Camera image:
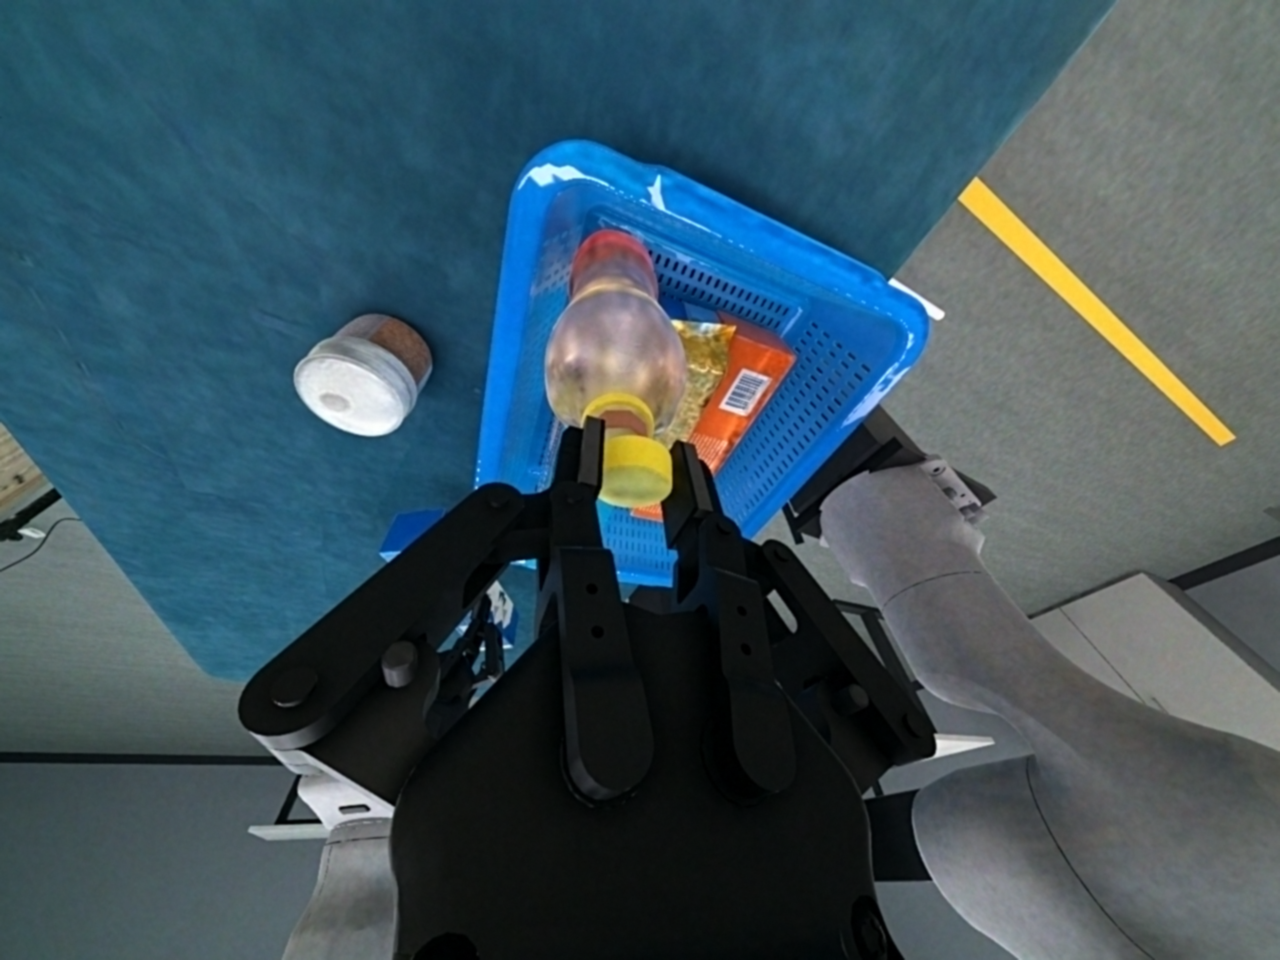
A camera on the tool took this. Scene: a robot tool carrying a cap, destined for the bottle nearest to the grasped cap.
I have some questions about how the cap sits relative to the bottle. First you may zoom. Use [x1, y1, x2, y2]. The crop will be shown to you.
[550, 380, 700, 530]
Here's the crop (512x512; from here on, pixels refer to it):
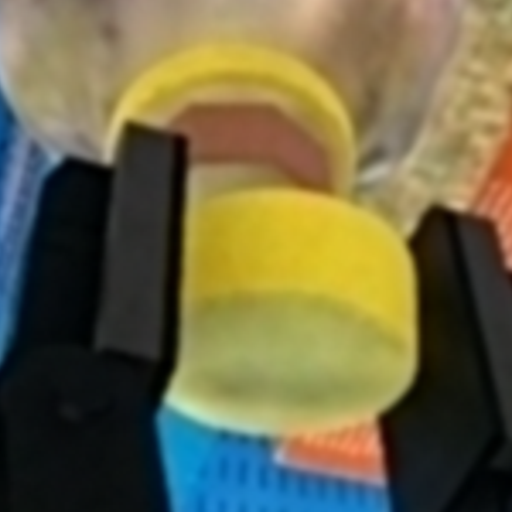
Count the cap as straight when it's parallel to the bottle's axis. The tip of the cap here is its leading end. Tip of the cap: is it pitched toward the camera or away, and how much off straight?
Toward, 13°
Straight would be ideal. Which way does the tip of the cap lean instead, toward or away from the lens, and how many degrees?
Toward the lens, 13°
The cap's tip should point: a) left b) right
a
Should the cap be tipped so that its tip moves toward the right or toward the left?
Its tip should move toward the left.
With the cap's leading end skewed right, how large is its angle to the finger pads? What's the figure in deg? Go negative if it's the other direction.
-1
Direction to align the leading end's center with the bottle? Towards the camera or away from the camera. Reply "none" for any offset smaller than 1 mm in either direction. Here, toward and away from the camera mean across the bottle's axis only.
none
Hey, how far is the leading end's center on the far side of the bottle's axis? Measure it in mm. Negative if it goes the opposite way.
-0.5
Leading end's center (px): (281, 267)
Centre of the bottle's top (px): (233, 234)
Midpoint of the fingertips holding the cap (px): (285, 269)
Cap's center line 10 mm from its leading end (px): (277, 344)
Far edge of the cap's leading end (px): (285, 339)
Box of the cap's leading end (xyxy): [148, 183, 413, 339]
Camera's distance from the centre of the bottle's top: 15.0 cm
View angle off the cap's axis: 54 degrees
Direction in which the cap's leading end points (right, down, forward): [0.02, -0.84, 0.54]
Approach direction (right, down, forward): [-0.06, -0.70, 0.71]
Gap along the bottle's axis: 6.7 mm
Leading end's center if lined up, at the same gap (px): (234, 273)
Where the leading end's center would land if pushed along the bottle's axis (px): (278, 229)
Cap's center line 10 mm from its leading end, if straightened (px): (285, 330)
